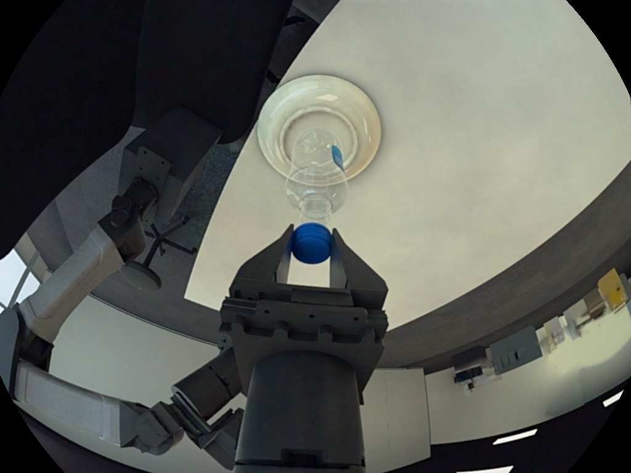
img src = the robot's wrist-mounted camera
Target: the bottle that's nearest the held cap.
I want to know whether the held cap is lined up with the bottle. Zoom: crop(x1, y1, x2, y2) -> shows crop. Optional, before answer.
crop(270, 170, 370, 270)
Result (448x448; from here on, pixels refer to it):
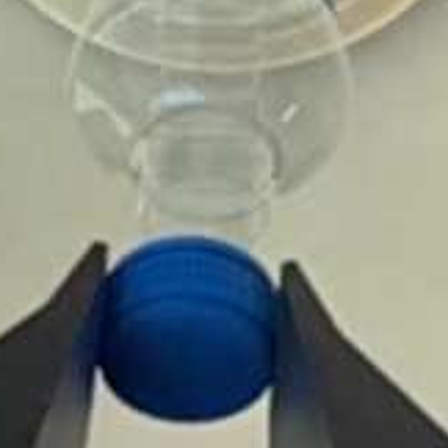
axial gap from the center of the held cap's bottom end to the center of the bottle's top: 23.0 mm
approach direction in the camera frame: [0.02, -0.74, 0.67]
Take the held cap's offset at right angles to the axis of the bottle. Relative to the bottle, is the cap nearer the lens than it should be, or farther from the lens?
Nearer
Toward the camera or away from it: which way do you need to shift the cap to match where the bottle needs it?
Away
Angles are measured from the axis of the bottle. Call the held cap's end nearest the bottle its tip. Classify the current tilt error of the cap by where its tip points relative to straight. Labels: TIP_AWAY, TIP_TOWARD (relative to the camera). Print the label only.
TIP_AWAY
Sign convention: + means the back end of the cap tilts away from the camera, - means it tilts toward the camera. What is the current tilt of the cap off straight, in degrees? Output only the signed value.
-4
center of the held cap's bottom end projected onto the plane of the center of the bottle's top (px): [193, 214]
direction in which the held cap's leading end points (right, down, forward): [0.02, -0.69, 0.73]
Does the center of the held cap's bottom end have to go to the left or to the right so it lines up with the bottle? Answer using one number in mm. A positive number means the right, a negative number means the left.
+2.3
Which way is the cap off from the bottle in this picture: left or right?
left
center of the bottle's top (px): [204, 221]
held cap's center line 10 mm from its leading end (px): [187, 342]
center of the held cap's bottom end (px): [189, 302]
